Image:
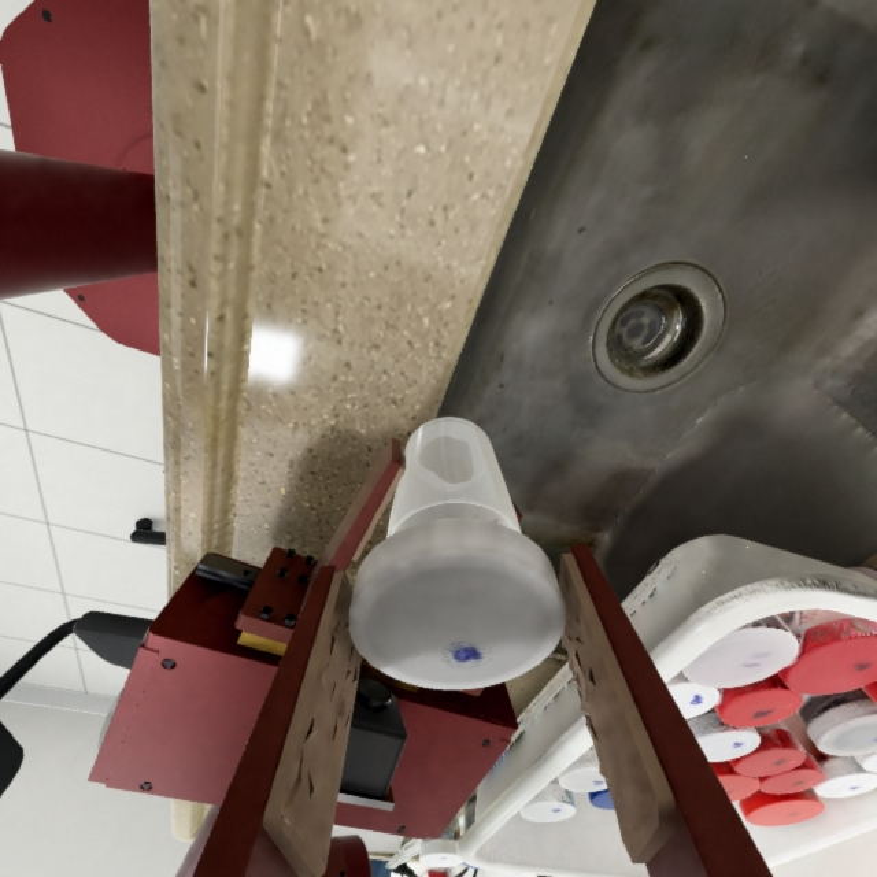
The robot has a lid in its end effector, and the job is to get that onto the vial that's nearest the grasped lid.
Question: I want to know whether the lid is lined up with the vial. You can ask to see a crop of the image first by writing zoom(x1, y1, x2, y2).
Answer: zoom(330, 320, 740, 730)
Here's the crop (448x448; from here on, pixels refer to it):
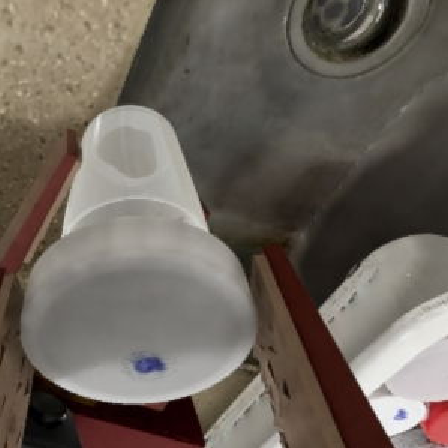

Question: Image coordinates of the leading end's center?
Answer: [136, 298]

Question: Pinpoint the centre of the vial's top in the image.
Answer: [136, 257]

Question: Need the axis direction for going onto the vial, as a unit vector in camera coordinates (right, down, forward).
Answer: [-0.01, -0.50, 0.87]

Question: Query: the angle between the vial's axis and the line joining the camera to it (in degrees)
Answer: 47°

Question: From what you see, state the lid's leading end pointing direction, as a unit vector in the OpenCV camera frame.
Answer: [-0.01, -0.48, 0.88]

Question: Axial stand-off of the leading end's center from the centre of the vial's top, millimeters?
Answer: 21.3 mm

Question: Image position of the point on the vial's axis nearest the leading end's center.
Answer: [140, 333]

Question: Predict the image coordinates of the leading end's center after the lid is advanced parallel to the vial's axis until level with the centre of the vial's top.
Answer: [132, 223]

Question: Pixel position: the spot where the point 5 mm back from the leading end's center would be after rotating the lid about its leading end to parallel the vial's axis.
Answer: [137, 321]

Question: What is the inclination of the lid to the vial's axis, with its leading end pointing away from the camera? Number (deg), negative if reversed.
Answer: +1

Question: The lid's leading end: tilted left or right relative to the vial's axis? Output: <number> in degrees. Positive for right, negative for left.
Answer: 0

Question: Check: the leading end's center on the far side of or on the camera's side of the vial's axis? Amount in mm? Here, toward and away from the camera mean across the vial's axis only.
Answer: Camera's side, 11.5 mm

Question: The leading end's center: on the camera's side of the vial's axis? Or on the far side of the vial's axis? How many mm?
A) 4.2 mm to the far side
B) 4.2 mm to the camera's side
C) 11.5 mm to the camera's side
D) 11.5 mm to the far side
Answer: C
